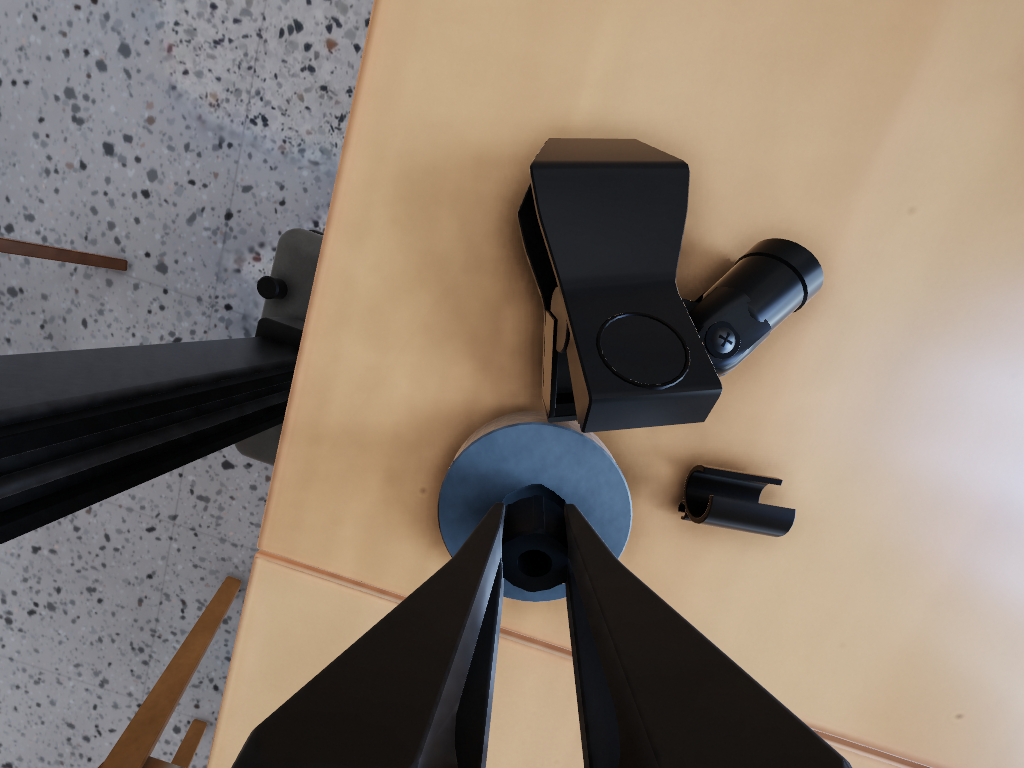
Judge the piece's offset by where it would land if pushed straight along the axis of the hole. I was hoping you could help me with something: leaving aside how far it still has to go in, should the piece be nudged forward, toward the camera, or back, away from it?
back
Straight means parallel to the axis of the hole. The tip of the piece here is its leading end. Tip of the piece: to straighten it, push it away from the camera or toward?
Away
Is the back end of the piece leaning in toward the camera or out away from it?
away
